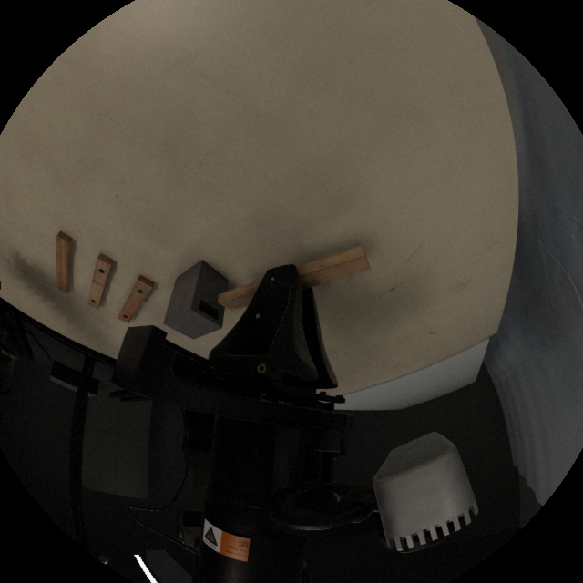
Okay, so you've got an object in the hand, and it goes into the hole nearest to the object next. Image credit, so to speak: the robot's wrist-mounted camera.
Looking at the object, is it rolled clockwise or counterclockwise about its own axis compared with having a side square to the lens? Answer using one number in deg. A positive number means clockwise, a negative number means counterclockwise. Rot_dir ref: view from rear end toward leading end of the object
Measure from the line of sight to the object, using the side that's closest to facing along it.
34

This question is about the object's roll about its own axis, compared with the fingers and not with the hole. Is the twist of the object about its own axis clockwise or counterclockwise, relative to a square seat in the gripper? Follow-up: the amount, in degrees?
counterclockwise, 6°

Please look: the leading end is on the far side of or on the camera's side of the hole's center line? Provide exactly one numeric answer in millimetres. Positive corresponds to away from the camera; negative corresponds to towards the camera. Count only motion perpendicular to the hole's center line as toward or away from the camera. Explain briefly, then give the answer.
Leading end at [225, 303], hole at [209, 310]
Gap along the axis ≈ 14.1 mm
Pushed straight in, it lands at [213, 308]
Its miss has a component of 4.4 px away from the camera
Scale that way ≈ 0.82 px/mm
Offset = 4.4 / 0.82 = 5.4 mm
Final answer: 5.4

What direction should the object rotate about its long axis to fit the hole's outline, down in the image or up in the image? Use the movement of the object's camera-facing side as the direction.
up

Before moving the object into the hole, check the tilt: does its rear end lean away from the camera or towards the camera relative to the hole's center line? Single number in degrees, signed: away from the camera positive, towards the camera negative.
1

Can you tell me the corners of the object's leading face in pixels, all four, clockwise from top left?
[218, 294], [233, 303], [232, 311], [217, 302]

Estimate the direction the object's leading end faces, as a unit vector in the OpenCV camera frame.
[-0.89, 0.27, 0.36]

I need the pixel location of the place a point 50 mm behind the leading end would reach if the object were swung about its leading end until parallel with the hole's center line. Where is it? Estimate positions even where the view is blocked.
[278, 278]
